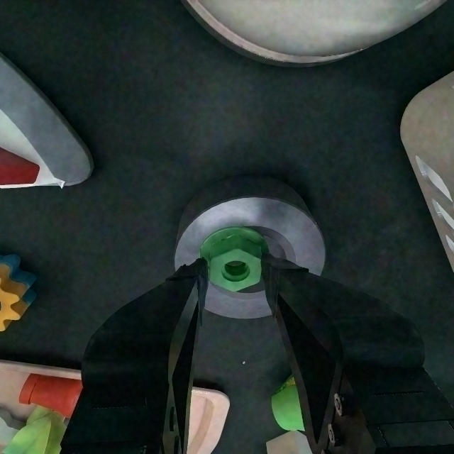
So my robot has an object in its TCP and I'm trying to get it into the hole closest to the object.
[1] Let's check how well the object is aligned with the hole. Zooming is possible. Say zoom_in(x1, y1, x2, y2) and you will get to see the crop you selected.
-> zoom_in(110, 160, 320, 370)
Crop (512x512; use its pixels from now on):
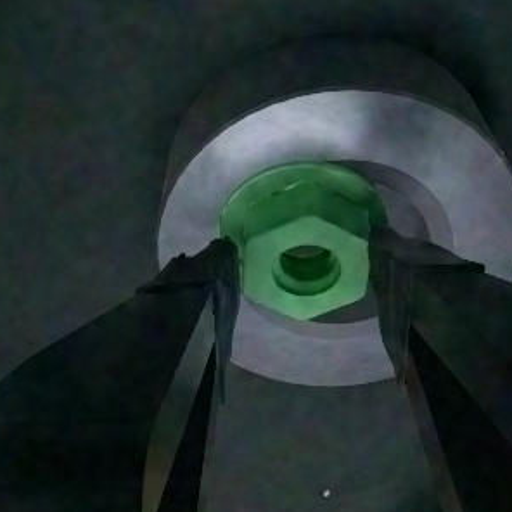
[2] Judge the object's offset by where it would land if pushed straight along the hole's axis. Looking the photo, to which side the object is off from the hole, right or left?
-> Left
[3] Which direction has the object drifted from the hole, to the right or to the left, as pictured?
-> It has drifted to the left.
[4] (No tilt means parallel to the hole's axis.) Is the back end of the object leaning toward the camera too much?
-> No
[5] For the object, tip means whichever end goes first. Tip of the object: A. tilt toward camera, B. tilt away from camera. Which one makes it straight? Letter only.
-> B
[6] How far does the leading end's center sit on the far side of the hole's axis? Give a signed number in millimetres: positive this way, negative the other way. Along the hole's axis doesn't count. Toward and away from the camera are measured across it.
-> -9.7
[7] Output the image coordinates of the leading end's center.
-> [303, 229]
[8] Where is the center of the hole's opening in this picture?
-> [341, 256]
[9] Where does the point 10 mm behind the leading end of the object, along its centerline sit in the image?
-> [305, 262]
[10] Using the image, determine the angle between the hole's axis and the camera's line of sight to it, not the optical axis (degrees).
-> 38.0
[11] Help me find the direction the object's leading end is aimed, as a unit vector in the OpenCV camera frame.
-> [-0.03, -0.57, 0.82]
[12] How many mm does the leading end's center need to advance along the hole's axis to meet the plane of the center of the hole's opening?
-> 2.0 mm
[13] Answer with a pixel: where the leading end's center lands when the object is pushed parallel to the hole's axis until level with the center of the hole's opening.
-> [302, 223]
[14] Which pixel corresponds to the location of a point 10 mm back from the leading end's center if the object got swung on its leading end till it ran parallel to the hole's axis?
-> [306, 259]
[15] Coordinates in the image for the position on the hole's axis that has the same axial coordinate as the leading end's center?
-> [342, 262]
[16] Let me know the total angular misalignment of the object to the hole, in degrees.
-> 4.1
